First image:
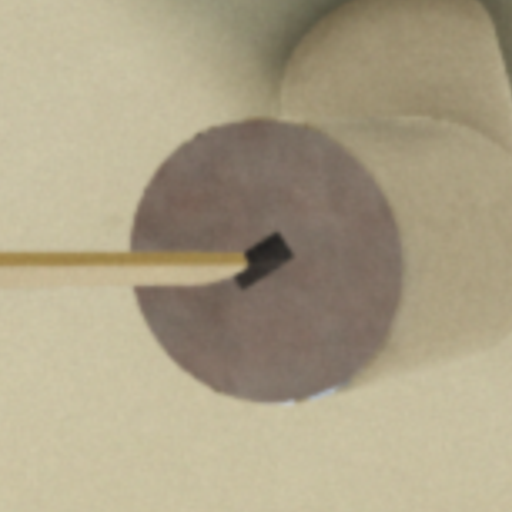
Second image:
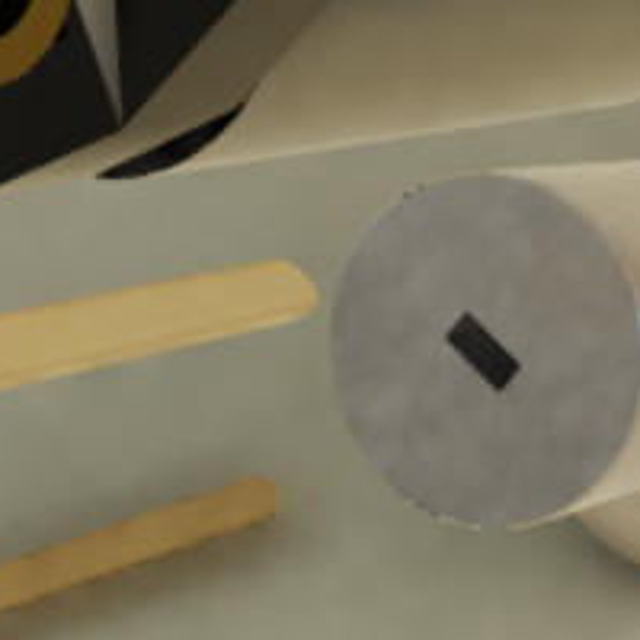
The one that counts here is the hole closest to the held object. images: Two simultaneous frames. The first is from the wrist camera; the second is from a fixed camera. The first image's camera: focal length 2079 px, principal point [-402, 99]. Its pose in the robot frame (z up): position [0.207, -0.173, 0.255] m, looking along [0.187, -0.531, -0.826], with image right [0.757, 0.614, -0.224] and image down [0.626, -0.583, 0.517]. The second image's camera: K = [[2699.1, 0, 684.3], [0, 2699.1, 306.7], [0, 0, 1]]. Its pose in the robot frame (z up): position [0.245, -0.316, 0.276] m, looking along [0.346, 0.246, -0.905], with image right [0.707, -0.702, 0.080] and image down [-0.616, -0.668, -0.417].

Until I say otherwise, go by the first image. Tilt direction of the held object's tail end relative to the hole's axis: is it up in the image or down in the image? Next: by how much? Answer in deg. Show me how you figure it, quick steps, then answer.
Leading end at [232, 268]
30 mm back along its center line: [57, 269]
If it were straight, that would be at [71, 289]
The difference has a component of 20.8 px up in the image
At about 12.53 px/mm, that's 20.8 / 12.53 = 1.7 mm
Its tail end leans asin(1.7 / 30) = 3° that way, so its leading end points down in the image
Answer: 3° up
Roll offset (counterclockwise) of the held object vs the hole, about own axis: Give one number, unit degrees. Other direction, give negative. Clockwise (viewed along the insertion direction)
-8
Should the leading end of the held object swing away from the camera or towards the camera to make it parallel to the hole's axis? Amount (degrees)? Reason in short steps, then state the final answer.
If it were straight, the held object would be seen about 24° from end-on
It's seen about 27° from end-on
Its tail end leans 27 - 24 = 3° away from the camera, so its leading end points towards the camera
Answer: 3° away
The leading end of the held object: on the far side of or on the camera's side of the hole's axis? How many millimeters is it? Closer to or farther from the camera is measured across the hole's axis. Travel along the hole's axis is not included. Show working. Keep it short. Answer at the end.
The first image: leading end at [232, 268], hole at [260, 261]
The second image: leading end at [304, 285], hole at [482, 351]
Let g be the gap along the axis, d the offset away from the first image's camera, and s the offset downward in the first image
s ≈ 0.4 mm
In the first image it looks 2.5 mm out along the axis: 0.4 g + 0.92 d = 2.5
In the second image it looks 11.9 mm out along the axis: 0.47 g - 0.18 d - 0.86 s = 11.9
Solving: g = 23.2 mm, d = -7.4 mm
Answer: 7.4 mm to the camera's side
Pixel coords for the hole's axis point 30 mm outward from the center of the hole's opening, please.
[121, 278]
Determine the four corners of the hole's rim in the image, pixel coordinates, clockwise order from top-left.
[225, 265], [278, 230], [295, 256], [242, 291]
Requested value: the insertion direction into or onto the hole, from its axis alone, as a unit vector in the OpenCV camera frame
[0.66, 0.01, 0.75]
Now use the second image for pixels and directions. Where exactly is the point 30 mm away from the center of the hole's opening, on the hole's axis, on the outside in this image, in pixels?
[288, 390]
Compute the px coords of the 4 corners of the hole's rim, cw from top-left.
[466, 309], [521, 366], [499, 393], [444, 337]
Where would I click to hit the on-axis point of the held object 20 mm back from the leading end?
[139, 321]
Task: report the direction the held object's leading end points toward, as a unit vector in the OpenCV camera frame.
[0.43, -0.13, 0.90]
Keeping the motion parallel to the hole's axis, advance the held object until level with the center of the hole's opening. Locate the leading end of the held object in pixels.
[452, 265]
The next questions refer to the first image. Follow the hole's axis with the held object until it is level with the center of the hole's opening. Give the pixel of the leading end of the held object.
[332, 255]
